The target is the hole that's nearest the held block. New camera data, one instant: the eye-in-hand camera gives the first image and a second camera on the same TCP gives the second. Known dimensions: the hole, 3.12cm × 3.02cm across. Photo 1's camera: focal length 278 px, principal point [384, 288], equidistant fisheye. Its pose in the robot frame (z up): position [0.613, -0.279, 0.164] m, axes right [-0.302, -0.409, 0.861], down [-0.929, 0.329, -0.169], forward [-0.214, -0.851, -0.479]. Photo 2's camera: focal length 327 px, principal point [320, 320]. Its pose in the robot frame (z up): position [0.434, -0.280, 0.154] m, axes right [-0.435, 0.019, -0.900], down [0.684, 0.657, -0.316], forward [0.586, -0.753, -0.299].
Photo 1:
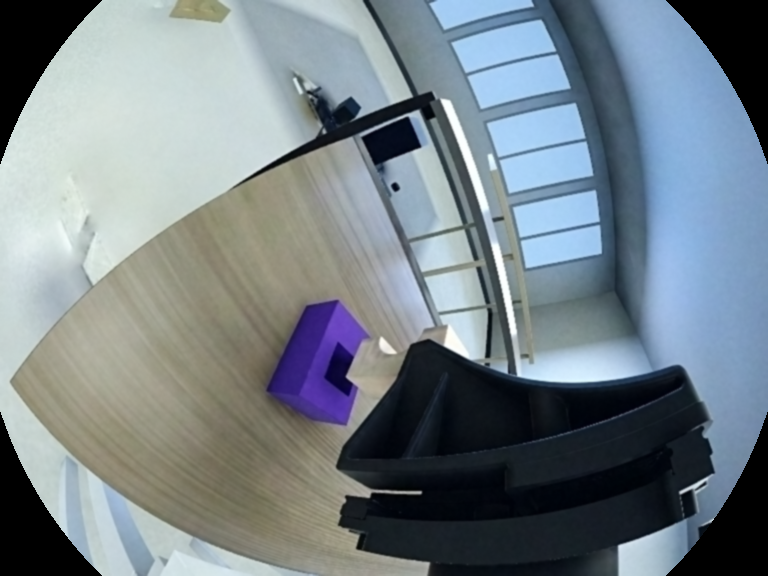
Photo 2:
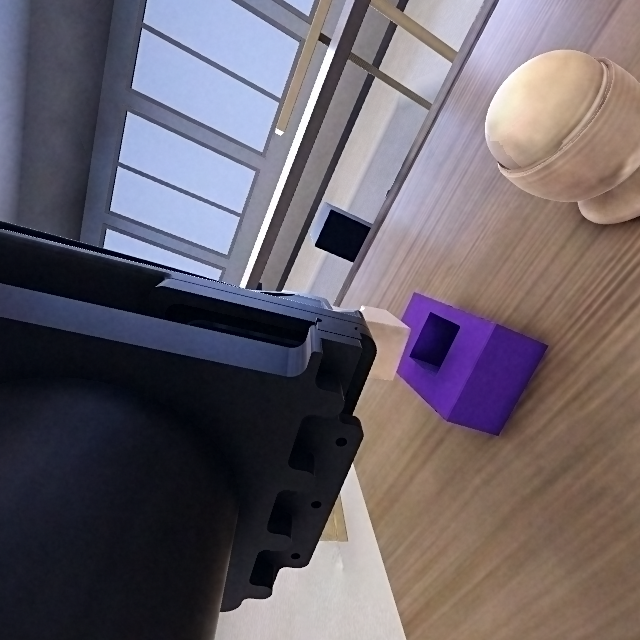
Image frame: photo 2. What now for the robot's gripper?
Swing the held block's rear end 8° up in the image and 2° away from the camera, pivoting on its leading end. Turn it 4° counterclockwise, as seen from its rear end. Shift the held block 8 mm up in the image and 4 mm away from the camera. Then slide it straight in.
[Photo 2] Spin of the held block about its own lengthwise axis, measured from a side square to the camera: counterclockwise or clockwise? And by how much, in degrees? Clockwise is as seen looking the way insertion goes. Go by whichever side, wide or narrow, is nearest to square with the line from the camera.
19° clockwise
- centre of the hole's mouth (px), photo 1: [343, 369]
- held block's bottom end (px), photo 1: [367, 370]
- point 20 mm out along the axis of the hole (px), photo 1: [365, 369]
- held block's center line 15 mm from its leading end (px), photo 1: [385, 369]
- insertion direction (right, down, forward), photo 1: [-0.86, 0.17, 0.48]
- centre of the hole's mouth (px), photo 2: [432, 342]
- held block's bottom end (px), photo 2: [390, 344]
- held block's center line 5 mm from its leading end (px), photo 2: [382, 342]
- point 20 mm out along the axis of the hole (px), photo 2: [403, 332]
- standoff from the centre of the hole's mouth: 27 mm
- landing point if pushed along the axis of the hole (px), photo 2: [431, 358]
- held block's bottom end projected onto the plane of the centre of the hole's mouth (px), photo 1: [335, 370]
